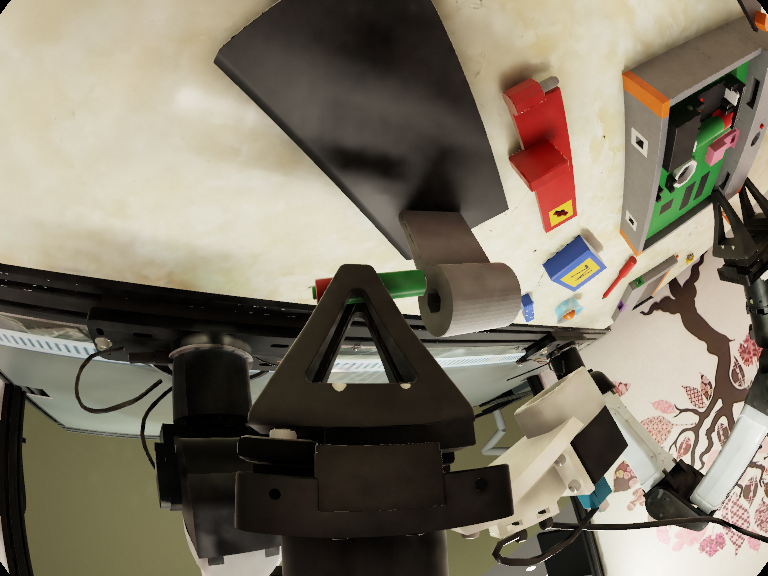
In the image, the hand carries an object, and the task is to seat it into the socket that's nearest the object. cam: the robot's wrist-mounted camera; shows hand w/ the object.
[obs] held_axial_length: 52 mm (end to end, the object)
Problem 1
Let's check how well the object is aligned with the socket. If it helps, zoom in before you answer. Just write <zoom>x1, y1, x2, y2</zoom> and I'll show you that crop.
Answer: <zoom>370, 220, 490, 340</zoom>
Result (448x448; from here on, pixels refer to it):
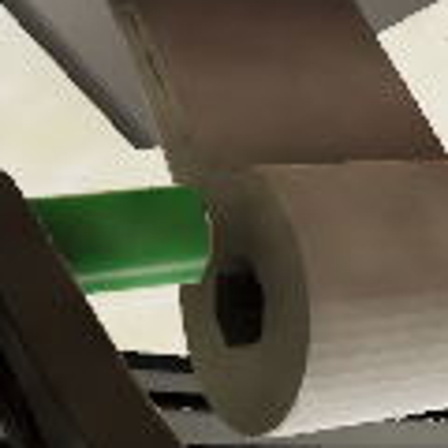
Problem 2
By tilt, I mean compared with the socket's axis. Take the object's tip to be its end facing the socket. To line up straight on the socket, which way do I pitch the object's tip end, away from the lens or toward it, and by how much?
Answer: Away from the lens, 6.2°
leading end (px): (194, 232)
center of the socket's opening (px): (238, 303)
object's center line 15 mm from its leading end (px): (82, 243)
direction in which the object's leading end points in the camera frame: [0.97, -0.10, 0.24]
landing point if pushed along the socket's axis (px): (232, 229)
